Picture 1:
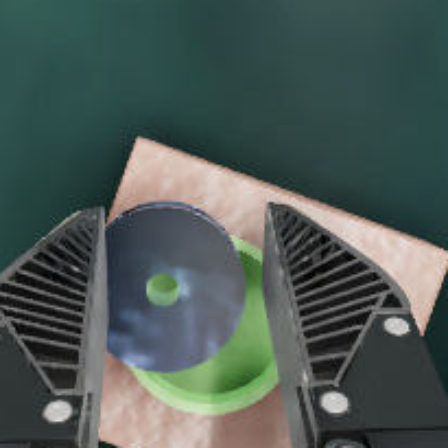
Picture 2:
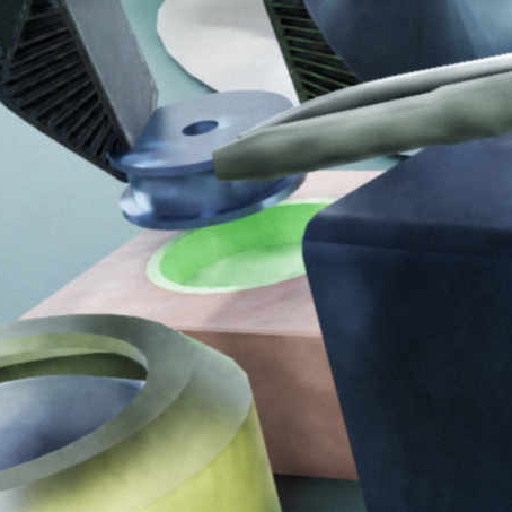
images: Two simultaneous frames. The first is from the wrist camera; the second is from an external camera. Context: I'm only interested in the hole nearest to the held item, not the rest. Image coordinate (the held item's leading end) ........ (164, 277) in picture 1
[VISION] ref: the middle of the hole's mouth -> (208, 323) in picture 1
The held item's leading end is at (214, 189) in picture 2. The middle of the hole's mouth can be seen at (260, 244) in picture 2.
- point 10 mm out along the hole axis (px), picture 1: (208, 332)
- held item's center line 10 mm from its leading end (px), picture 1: (163, 286)
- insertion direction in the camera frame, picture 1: [0.04, 0.02, 1.00]
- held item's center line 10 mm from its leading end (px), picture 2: (204, 146)
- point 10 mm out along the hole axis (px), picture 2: (249, 199)
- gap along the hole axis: 8.4 mm
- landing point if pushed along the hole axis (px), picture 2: (223, 225)
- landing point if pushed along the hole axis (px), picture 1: (166, 272)
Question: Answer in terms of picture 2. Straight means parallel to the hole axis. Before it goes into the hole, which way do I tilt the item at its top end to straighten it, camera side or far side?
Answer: Far side
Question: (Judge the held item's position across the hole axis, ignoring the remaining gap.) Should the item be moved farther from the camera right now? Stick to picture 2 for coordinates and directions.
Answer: No
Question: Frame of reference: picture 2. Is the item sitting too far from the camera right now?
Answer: Yes
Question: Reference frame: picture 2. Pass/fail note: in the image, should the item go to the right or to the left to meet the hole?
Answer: To the right
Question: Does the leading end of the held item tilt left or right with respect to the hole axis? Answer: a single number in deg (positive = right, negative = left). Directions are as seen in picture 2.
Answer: 0
